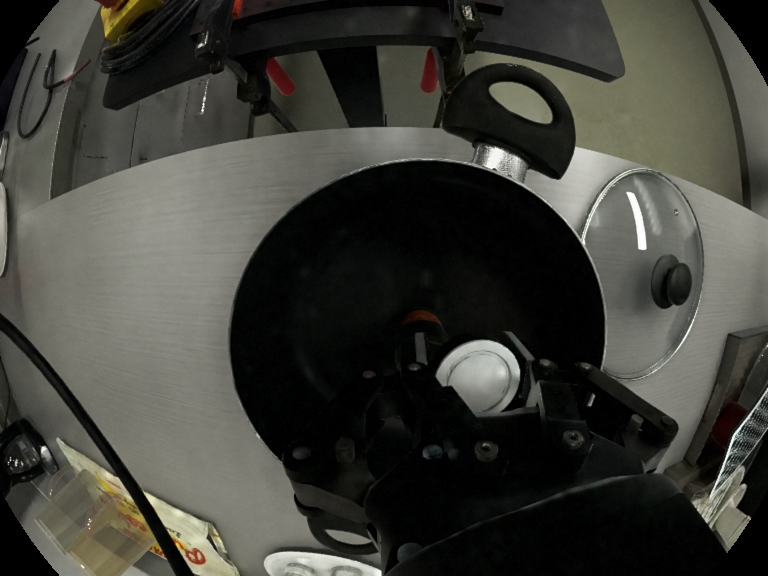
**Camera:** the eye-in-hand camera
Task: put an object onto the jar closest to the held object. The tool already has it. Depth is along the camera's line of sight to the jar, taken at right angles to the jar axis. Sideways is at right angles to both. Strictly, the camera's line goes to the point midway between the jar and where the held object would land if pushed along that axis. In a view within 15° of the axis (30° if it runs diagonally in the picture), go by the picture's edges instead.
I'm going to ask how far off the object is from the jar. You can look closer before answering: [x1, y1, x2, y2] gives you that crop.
[370, 260, 550, 440]
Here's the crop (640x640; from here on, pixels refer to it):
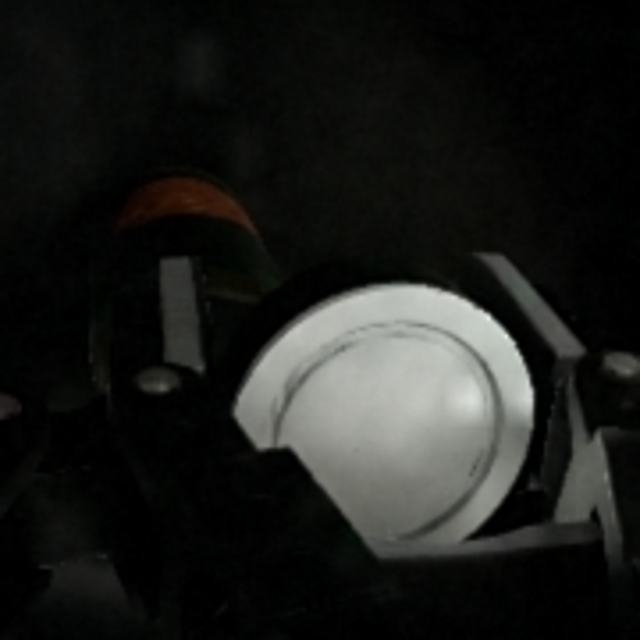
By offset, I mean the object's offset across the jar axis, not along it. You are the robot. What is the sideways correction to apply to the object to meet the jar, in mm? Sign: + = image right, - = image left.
-20.5 mm
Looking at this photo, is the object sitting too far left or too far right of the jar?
It's sitting too far right.
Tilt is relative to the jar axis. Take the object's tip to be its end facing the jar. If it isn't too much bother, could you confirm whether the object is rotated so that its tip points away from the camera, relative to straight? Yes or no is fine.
Yes
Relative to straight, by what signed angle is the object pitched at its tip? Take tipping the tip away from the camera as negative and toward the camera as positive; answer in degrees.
-3°
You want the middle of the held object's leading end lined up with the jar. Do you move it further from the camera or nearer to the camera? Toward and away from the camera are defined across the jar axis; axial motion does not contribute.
further
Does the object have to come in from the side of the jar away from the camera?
No
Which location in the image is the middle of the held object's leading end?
(358, 396)
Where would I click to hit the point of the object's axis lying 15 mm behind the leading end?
(385, 441)
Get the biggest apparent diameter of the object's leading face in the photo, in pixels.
291 px
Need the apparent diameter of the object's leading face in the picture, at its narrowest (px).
256 px
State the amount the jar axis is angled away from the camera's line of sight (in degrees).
26°
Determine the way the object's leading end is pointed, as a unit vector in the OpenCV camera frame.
[0.05, -0.11, 0.99]
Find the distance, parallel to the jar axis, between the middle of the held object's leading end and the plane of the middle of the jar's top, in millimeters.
35.8 mm
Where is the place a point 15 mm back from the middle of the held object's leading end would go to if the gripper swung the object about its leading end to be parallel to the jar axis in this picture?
(386, 447)
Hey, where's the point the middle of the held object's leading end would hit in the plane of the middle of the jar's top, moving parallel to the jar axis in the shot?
(307, 306)
